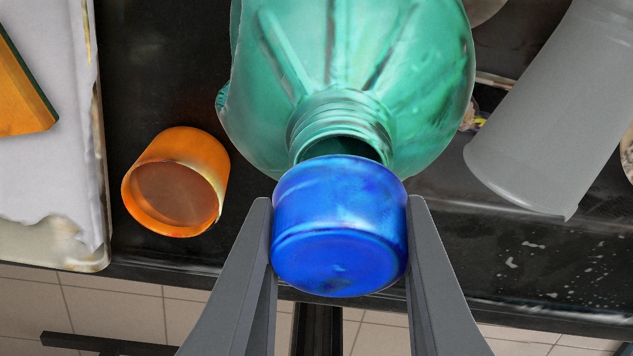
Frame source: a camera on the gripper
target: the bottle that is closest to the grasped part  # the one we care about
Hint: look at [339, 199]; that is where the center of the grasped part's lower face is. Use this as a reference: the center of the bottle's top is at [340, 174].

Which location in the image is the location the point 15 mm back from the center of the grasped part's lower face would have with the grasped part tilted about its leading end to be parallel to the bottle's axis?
[339, 239]

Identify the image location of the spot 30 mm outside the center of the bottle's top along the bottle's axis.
[341, 250]

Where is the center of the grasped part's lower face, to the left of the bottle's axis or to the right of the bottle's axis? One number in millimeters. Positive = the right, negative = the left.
-0.4

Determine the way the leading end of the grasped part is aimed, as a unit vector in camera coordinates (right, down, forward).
[0.04, -0.75, 0.66]

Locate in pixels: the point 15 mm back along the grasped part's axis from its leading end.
[339, 248]

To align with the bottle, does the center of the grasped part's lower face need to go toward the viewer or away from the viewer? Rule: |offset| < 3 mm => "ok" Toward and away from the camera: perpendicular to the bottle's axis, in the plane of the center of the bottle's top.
ok

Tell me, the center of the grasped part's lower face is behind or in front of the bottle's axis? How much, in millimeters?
0.0 mm

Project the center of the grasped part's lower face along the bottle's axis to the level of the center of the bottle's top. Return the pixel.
[339, 174]

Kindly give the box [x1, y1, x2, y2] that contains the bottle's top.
[292, 132, 389, 210]

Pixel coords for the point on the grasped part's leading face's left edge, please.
[273, 199]

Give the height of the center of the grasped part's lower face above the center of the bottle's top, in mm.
11.5 mm

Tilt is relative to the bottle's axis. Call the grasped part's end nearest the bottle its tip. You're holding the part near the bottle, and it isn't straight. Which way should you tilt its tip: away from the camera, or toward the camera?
away

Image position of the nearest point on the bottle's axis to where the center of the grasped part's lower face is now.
[341, 199]
